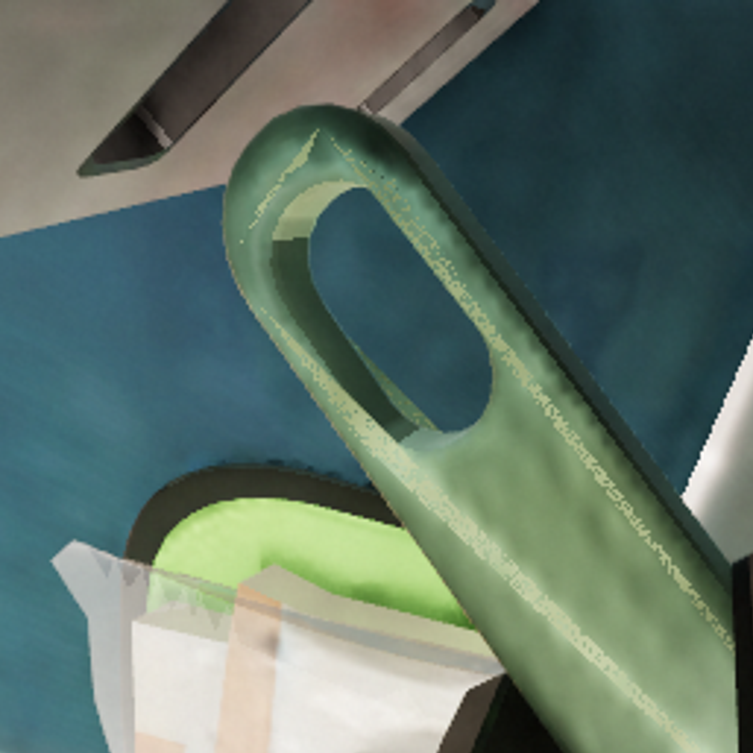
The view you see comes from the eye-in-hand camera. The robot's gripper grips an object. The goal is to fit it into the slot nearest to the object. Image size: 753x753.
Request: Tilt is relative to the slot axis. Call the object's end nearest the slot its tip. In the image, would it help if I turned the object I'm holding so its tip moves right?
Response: No
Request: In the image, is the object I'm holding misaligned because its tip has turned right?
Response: Yes
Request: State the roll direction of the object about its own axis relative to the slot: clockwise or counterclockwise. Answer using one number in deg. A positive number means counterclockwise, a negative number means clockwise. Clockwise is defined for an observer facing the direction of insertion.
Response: 0
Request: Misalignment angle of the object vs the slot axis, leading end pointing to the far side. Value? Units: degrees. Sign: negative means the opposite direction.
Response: 10
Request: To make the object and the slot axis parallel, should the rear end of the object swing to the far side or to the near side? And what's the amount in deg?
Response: Far side, 10 deg
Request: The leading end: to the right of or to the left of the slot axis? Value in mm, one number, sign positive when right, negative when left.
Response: 0.7
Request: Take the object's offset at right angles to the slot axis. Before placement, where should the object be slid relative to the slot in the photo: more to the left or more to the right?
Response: It should be slid more to the left.
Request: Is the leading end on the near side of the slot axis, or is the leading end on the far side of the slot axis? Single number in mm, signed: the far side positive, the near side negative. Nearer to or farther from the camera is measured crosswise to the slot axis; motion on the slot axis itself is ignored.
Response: -0.4
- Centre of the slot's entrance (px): (211, 67)
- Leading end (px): (274, 135)
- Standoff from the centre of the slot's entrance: 6.0 mm
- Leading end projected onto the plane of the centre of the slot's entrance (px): (218, 60)
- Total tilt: 10 deg
